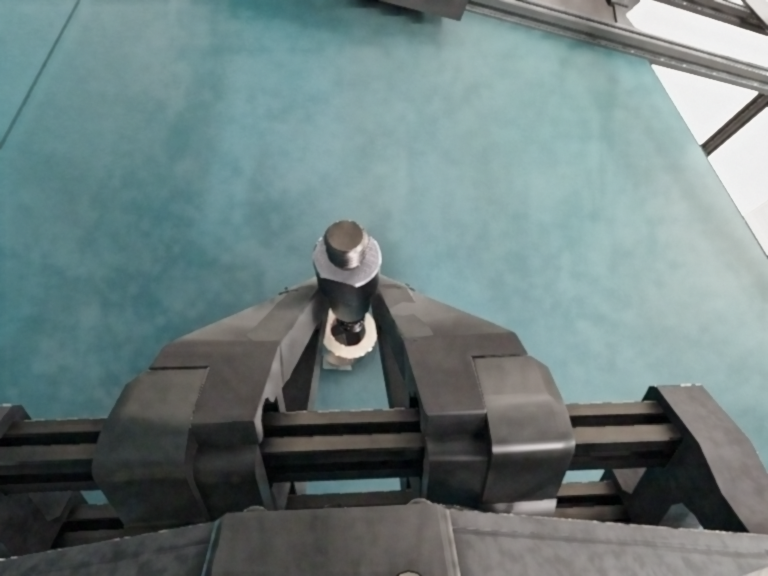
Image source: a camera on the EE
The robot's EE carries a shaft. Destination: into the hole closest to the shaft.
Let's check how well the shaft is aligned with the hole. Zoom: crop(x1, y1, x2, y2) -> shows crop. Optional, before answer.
crop(310, 260, 430, 380)
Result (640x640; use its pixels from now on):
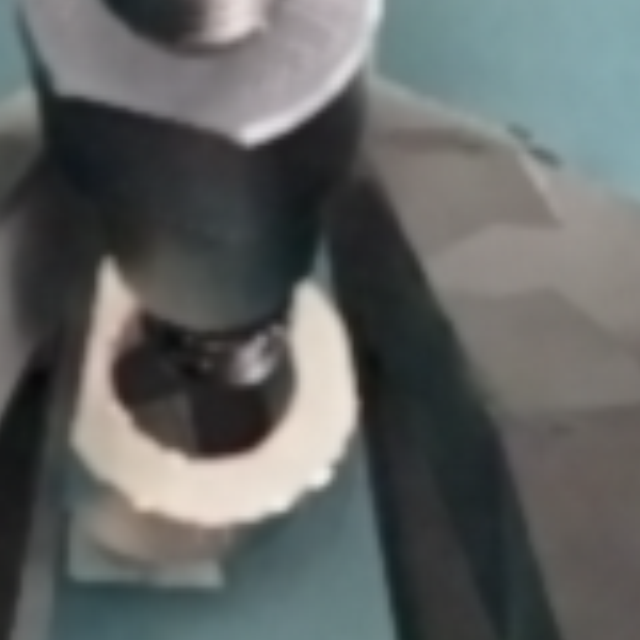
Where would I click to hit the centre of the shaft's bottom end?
(221, 323)
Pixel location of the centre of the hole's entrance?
(203, 371)
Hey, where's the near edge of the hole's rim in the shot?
(166, 452)
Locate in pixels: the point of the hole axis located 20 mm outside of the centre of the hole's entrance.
(257, 255)
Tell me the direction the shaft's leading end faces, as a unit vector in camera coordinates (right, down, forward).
[-0.05, 0.41, 0.91]
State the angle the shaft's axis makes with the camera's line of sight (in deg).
19.7
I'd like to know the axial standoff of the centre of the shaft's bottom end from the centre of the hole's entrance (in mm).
8
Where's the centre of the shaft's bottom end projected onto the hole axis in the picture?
(225, 325)
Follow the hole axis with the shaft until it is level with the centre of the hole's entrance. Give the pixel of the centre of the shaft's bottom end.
(199, 369)
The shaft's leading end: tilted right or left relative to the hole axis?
right
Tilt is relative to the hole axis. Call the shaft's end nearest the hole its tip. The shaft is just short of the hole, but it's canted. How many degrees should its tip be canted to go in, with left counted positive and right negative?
+9.3°
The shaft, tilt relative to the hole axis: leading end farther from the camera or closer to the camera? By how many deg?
11.1 degrees farther
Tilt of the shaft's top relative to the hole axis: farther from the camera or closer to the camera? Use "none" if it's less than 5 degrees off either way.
closer
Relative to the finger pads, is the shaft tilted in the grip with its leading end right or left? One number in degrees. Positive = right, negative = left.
-0.6
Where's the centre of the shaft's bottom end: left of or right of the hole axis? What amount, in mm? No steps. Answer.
0 mm
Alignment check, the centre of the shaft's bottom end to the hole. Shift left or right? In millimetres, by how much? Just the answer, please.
0 mm
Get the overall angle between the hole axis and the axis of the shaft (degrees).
14.5
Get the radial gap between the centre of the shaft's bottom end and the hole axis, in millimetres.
0
